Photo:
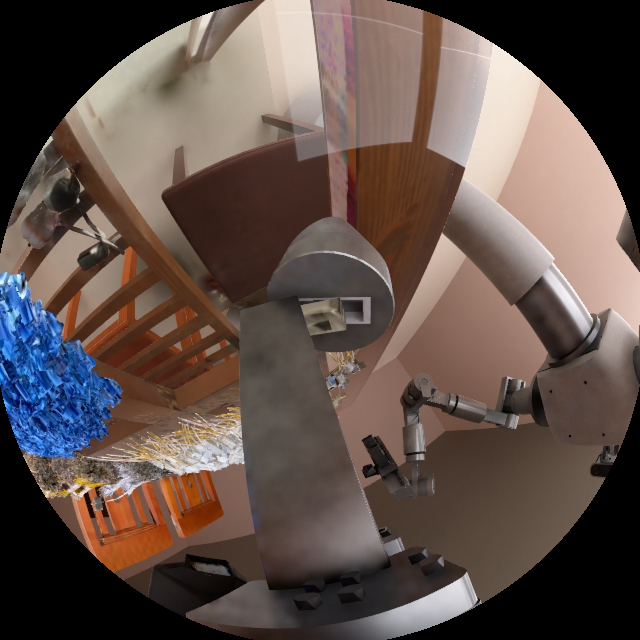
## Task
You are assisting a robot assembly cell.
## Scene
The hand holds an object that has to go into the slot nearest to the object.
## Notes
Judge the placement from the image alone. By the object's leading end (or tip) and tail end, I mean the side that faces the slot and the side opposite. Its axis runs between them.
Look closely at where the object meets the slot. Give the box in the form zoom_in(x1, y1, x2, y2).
zoom_in(210, 210, 420, 420)
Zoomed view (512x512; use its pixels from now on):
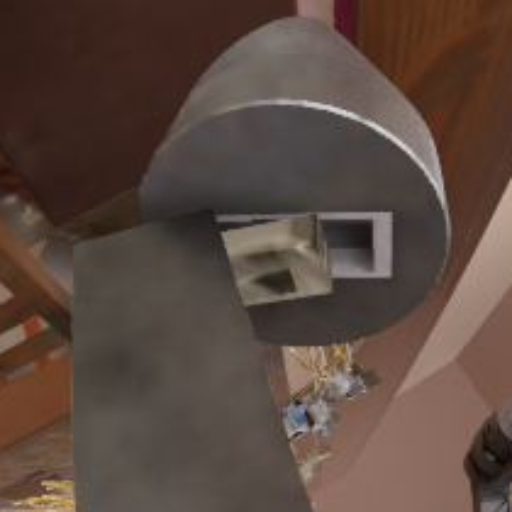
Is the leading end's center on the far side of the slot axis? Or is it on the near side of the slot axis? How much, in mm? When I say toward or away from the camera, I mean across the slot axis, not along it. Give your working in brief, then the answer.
Leading end at [245, 252], slot at [288, 247]
Gap along the axis ≈ 1.4 mm
Pushed straight in, it lands at [247, 247]
Its miss has a component of 9.5 px to the far side
Scale that way ≈ 4.3 px/mm
Offset = 9.5 / 4.3 = 2.2 mm
=> far side, 2.2 mm
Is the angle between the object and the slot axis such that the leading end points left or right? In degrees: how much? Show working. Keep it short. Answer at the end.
Leading end at [245, 252]
10 mm back along its center line: [239, 294]
If it were straight, that would be at [234, 294]
The difference has a component of 4.8 px right
At about 6.26 px/mm, that's 4.8 / 6.26 = 0.8 mm
Its tail end leans asin(0.8 / 10) = 5° that way, so its leading end points left
=> left, 5°
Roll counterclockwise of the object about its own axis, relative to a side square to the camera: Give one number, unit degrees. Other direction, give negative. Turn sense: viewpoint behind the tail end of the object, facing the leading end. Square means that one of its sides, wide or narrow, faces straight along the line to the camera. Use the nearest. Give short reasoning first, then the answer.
Across its leading end, its midline runs from [172, 266] to [324, 238]
Square to the camera, that would run from [165, 240] to [325, 264]
So it's rolled about 25° counterclockwise
=> +25
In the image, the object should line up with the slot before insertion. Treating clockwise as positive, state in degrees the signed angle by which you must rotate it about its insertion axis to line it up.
+9°
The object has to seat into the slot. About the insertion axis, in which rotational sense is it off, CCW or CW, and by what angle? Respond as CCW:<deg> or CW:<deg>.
CCW:9
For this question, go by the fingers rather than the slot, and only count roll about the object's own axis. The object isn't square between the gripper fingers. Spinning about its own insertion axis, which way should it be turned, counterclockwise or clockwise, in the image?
clockwise
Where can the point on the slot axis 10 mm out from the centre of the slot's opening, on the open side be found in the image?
[281, 288]
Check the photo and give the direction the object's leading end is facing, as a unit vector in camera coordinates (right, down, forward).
[0.07, -0.69, 0.72]
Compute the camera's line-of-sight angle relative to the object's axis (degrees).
43°
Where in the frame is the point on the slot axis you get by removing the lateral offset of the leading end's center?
[287, 252]
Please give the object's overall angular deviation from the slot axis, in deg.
4°
